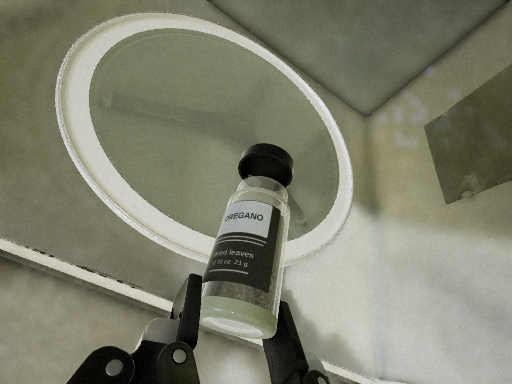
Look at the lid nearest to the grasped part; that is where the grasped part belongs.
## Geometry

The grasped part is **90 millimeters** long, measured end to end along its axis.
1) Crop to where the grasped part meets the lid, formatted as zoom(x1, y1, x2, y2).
zoom(140, 100, 390, 350)
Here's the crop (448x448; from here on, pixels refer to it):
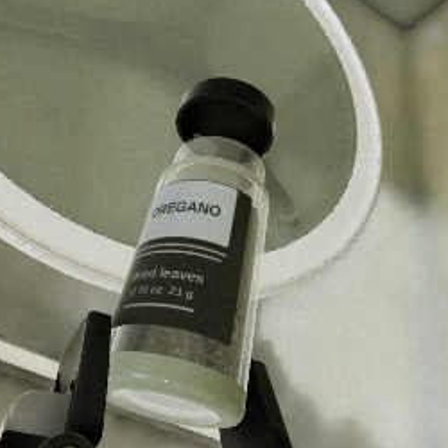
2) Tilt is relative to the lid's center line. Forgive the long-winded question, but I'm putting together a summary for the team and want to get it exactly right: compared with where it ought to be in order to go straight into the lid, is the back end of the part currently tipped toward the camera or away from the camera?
Toward
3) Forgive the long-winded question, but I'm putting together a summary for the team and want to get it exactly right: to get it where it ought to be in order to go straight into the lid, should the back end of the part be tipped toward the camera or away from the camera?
Away
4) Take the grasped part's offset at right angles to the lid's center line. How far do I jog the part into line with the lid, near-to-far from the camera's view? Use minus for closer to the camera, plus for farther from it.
+2.2 mm
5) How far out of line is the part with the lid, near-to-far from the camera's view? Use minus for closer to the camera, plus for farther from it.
-2.2 mm
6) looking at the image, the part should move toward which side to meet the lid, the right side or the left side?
the left side
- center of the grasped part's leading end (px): (219, 168)
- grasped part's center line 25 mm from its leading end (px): (208, 218)
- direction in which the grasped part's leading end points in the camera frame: [0.19, -0.74, 0.64]
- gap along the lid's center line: 22.1 mm
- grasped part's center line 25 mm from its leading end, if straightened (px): (206, 219)
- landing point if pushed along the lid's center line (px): (229, 130)
